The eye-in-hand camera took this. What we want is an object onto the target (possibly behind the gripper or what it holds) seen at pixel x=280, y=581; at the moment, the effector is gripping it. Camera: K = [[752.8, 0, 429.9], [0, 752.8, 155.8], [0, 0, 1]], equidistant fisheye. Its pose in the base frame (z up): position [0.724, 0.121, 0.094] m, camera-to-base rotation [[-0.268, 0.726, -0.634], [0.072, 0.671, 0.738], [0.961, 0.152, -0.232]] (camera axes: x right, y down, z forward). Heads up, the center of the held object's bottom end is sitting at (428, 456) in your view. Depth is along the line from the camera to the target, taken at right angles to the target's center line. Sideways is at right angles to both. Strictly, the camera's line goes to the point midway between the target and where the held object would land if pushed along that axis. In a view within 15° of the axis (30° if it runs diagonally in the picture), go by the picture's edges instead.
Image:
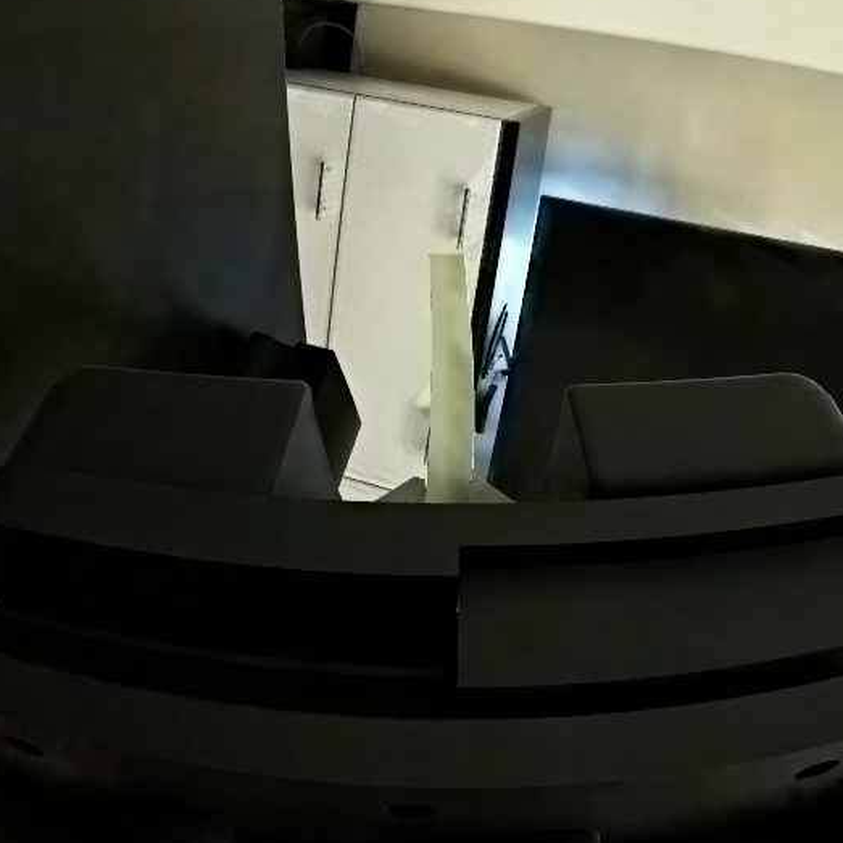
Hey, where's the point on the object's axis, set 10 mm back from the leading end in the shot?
(466, 457)
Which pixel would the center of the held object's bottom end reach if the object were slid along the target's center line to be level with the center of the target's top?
(314, 427)
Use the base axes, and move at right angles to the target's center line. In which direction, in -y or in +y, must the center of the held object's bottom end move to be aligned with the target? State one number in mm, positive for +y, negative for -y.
19
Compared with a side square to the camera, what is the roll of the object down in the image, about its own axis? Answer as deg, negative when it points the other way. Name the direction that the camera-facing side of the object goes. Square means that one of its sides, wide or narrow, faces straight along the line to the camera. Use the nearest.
-22
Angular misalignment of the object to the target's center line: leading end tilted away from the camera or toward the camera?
toward
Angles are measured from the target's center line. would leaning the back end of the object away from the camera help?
no
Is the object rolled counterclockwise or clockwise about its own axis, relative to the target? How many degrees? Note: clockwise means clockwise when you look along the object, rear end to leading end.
clockwise, 3 degrees
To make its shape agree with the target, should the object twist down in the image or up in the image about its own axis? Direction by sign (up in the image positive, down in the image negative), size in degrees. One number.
-3
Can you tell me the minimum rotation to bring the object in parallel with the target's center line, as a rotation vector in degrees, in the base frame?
[3, 14, 0]
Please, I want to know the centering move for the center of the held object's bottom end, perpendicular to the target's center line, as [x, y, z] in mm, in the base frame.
[42.1, 19.2, 0.0]
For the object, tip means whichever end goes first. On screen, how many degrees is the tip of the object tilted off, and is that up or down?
13°, down
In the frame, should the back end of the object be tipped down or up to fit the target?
down
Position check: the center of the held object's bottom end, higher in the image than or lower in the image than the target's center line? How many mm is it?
higher, 45 mm
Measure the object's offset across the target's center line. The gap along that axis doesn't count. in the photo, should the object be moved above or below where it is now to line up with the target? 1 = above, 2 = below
2
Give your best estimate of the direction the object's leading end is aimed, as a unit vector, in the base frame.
[0.24, -0.05, -0.97]
